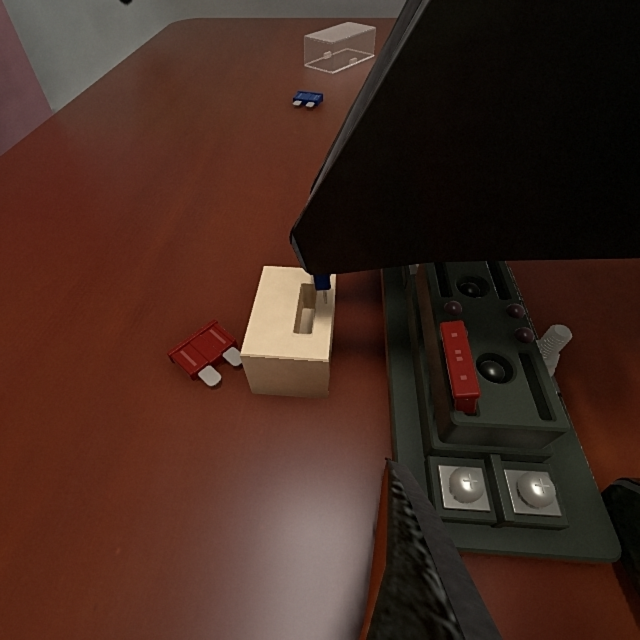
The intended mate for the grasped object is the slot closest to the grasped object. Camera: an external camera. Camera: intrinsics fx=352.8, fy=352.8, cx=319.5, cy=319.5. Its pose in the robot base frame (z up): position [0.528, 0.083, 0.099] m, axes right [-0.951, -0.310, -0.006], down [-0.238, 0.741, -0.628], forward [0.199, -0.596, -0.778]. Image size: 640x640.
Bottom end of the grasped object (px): (325, 289)
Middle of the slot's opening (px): (306, 307)
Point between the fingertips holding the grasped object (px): (301, 202)
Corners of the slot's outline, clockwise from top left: (301, 283), (317, 284), (311, 334), (292, 333)
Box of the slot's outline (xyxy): [292, 283, 317, 334]
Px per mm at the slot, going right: 3.4
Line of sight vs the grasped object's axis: 51.1°
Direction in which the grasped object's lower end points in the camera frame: [0.12, 0.71, 0.69]
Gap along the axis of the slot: 2.2 mm
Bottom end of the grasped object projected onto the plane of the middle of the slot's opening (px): (325, 295)
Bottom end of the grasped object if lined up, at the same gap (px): (305, 302)
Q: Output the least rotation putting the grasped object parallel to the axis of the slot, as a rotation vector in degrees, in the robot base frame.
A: [-5, -8, 0]
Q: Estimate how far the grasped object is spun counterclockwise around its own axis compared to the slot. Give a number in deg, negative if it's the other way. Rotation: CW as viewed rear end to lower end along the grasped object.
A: +4.9
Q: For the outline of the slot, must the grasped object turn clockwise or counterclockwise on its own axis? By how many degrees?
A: Clockwise, 4.9°
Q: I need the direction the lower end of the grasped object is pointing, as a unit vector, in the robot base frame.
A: [-0.15, 0.08, -0.99]
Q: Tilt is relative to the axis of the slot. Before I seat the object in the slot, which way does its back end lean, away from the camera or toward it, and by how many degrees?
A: Away from the camera, by 7.2 degrees.
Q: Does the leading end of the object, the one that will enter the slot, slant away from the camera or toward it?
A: toward
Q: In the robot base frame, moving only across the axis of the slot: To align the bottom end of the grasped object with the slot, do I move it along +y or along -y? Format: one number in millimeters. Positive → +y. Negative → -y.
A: +6.3
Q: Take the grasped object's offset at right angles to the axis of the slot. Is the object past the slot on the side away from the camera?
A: Yes
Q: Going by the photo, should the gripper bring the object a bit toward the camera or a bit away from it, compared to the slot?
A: A bit toward the camera, 4.6 mm.
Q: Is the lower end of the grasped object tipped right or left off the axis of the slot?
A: Right
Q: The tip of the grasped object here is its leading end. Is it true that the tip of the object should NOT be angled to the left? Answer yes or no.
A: no
